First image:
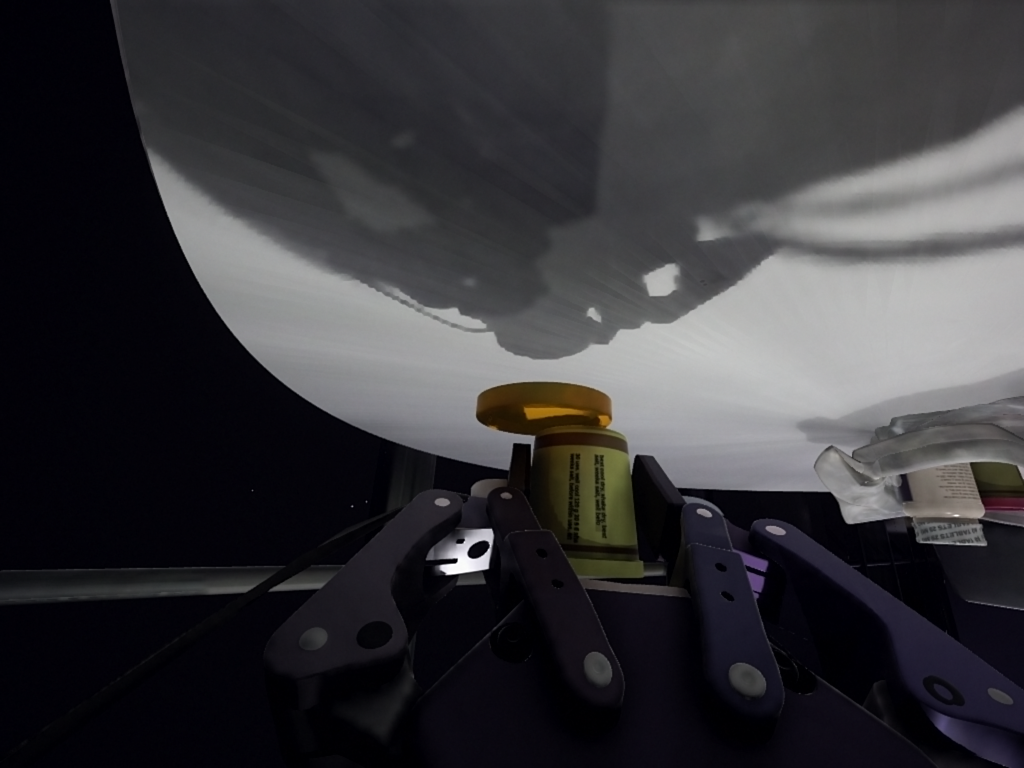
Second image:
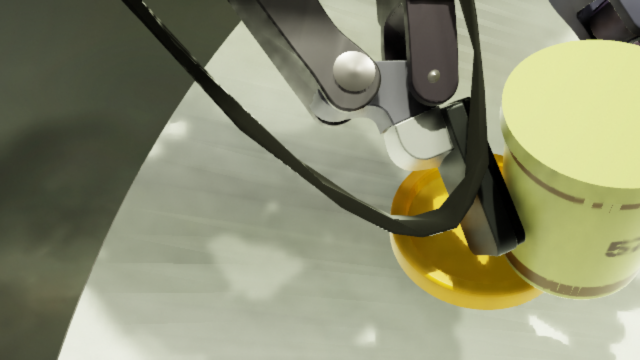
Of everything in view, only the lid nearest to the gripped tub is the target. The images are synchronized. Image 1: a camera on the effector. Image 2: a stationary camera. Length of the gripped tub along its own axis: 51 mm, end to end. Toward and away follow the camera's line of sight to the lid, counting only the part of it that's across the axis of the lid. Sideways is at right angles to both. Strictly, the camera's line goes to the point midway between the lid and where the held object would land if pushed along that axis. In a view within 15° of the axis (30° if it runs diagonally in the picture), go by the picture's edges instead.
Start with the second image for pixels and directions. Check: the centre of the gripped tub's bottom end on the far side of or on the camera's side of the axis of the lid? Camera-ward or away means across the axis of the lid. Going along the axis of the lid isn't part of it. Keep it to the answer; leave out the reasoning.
Camera's side
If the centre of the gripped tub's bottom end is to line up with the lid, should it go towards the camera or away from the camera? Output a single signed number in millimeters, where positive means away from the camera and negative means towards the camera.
+1
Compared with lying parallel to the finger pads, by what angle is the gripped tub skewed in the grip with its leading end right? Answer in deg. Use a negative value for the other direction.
-0.8
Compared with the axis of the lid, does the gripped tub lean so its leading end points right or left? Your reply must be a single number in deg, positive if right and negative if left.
+1.8
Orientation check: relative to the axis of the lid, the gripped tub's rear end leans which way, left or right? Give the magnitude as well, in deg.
Left, 1.8°
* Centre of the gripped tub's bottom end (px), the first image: (580, 436)
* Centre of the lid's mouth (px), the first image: (543, 422)
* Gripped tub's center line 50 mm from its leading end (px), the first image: (579, 568)
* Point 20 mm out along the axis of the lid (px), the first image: (541, 476)
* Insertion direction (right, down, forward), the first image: [0.05, -0.94, 0.33]
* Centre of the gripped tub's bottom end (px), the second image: (569, 242)
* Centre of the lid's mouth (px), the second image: (480, 217)
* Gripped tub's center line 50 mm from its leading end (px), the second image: (609, 108)
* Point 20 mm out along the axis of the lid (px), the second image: (489, 171)
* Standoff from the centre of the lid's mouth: 1 mm
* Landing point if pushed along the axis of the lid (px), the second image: (568, 244)
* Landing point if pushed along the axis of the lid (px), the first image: (580, 434)
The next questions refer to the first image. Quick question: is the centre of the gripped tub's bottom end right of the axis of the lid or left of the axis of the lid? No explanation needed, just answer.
Right
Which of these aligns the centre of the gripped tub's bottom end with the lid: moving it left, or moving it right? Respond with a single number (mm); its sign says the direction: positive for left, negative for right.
+15
